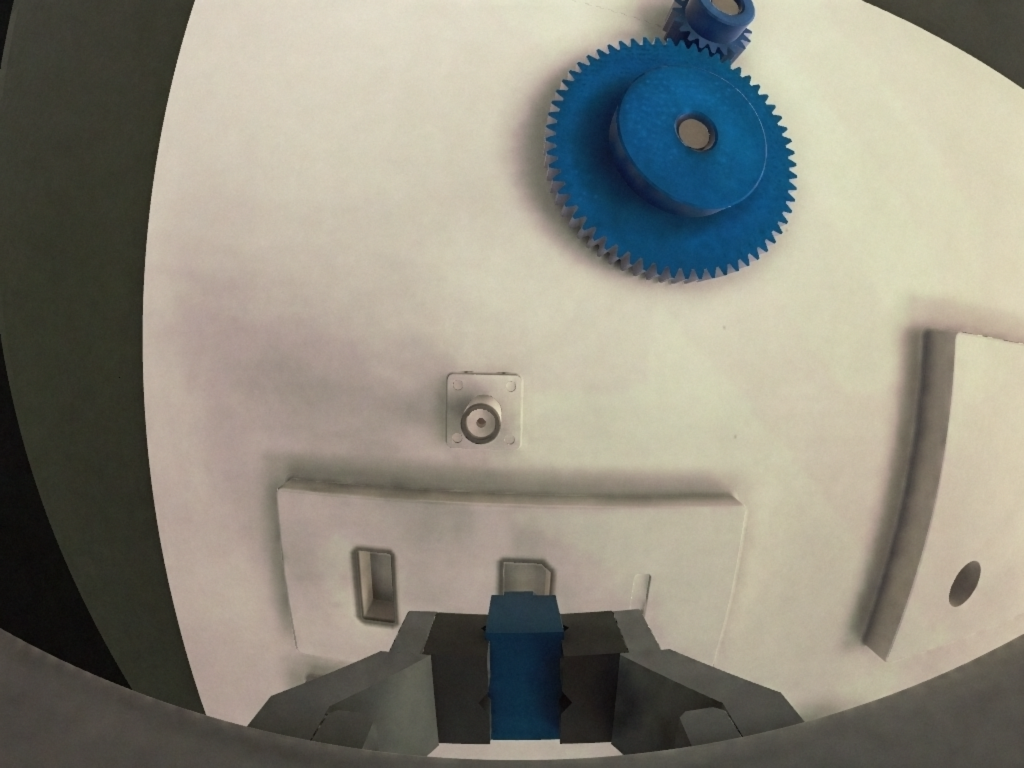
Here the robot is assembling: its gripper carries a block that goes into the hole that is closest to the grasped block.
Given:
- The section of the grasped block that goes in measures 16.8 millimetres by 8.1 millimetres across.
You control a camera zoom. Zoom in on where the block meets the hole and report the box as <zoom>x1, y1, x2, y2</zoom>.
<zoom>330, 408, 690, 768</zoom>
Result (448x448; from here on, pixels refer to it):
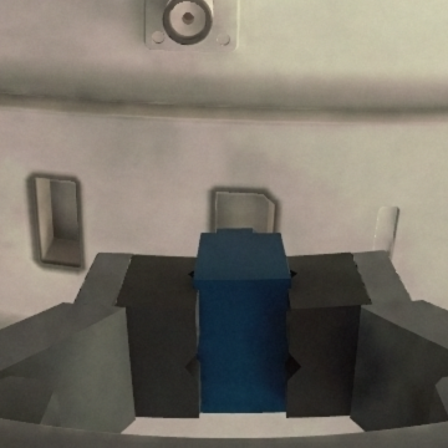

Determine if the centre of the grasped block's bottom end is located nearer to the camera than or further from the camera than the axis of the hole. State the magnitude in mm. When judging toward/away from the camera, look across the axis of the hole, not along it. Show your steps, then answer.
Leading end at (241, 273), hole at (243, 237)
Gap along the axis ≈ 19.4 mm
Pushed straight in, it lands at (240, 218)
Its miss has a component of 19.2 px nearer to the camera
Scale that way ≈ 4.35 px/mm
Offset = 19.2 / 4.35 = 4.4 mm
Final answer: 4.4 mm nearer

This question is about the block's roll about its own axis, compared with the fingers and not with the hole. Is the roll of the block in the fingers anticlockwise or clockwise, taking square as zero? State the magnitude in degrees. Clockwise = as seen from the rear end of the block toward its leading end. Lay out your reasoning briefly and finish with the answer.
Across its leading end, its midline runs from (217, 274) to (265, 273)
Square in the fingers, that would run from (217, 273) to (265, 273)
So it's rolled about 1° anticlockwise
Final answer: 1° anticlockwise

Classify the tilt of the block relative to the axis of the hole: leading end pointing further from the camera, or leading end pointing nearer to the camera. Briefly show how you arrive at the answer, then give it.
If it were straight, the block would be seen about 34° from end-on
It's seen about 24° from end-on
Its rear end leans 34 - 24 = 10° nearer to the camera, so its leading end points further from the camera
Final answer: Further

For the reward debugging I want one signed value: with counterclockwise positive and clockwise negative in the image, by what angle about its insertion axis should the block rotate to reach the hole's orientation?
-3°

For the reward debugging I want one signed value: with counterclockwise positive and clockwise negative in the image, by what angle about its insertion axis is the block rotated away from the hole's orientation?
3°

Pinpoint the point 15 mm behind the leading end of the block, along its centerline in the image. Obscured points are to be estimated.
(242, 314)

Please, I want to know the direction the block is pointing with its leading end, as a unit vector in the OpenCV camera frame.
[0.01, 0.07, 1.00]

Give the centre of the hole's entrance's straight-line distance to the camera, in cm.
12.5 cm
